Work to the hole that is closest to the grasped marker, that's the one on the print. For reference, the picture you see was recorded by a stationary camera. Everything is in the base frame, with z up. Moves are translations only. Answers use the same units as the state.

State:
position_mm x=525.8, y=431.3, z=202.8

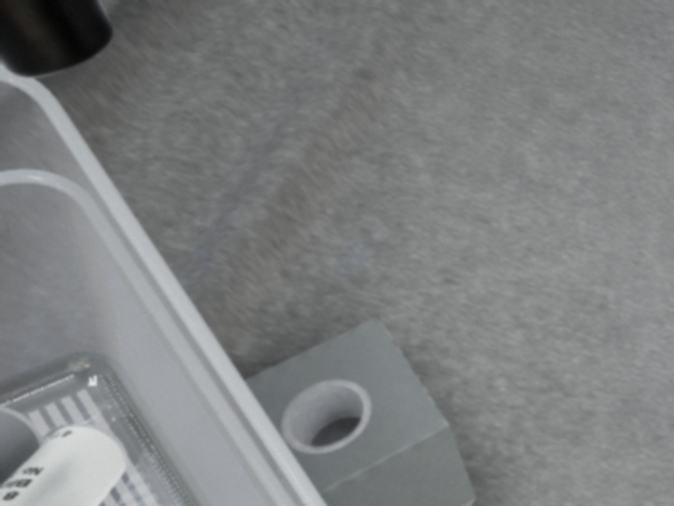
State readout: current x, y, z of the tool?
x=525.8, y=431.3, z=202.8
